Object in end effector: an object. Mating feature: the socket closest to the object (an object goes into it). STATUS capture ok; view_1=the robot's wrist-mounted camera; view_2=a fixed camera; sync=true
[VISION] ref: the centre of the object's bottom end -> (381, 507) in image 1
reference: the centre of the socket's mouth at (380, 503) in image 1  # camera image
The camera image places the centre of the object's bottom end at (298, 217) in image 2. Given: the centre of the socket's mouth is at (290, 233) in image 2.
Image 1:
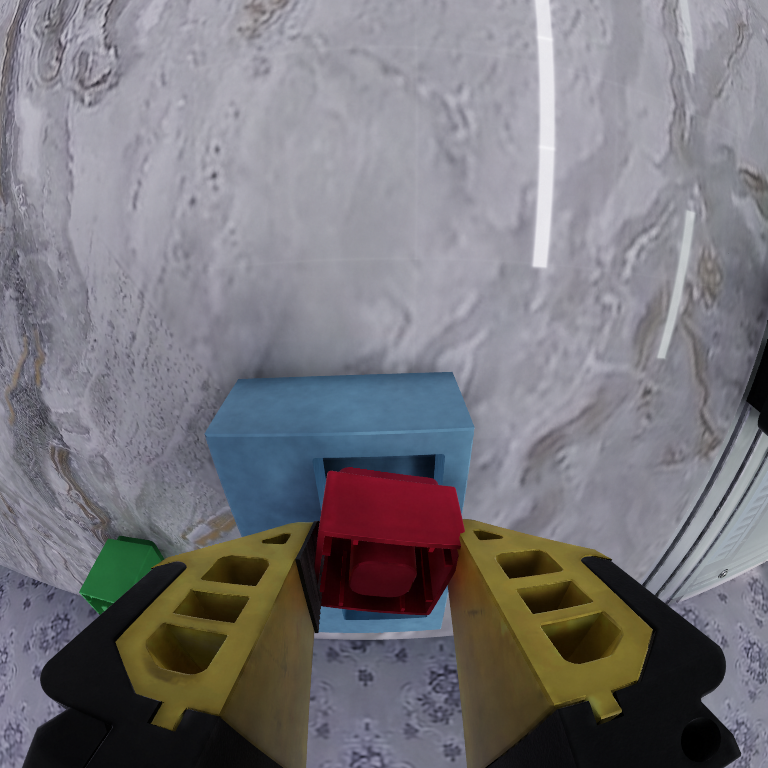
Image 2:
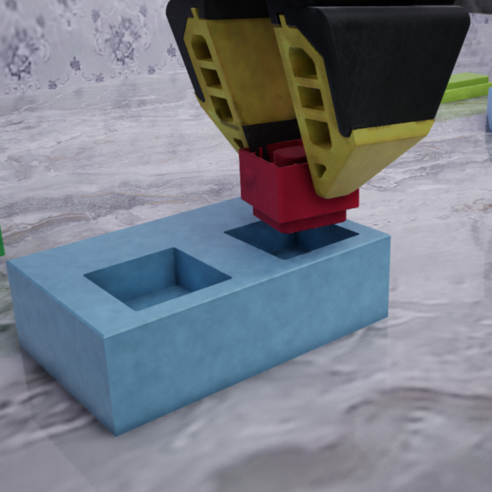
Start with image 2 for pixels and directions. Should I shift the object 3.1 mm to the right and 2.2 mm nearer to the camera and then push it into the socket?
Not yet. That move goes the wrong way. Roll the object 12.2° anticlockwise, as seen from its rear end. Move the object 3.1 mm to the left and 2.2 mm nearer to the camera. Then push it straight in.
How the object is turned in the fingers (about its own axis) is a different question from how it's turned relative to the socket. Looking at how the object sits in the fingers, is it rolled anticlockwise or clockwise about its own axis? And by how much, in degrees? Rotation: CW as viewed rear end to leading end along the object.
clockwise, 10.6°
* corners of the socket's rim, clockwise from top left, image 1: (311, 458), (445, 453), (436, 538), (327, 541)
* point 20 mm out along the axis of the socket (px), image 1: (381, 558)
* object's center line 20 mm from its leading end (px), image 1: (381, 566)
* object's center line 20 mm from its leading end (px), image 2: (297, 163)
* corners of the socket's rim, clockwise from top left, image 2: (222, 232), (295, 209), (360, 234), (284, 260)
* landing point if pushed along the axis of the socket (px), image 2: (299, 230)
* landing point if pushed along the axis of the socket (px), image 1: (381, 494)
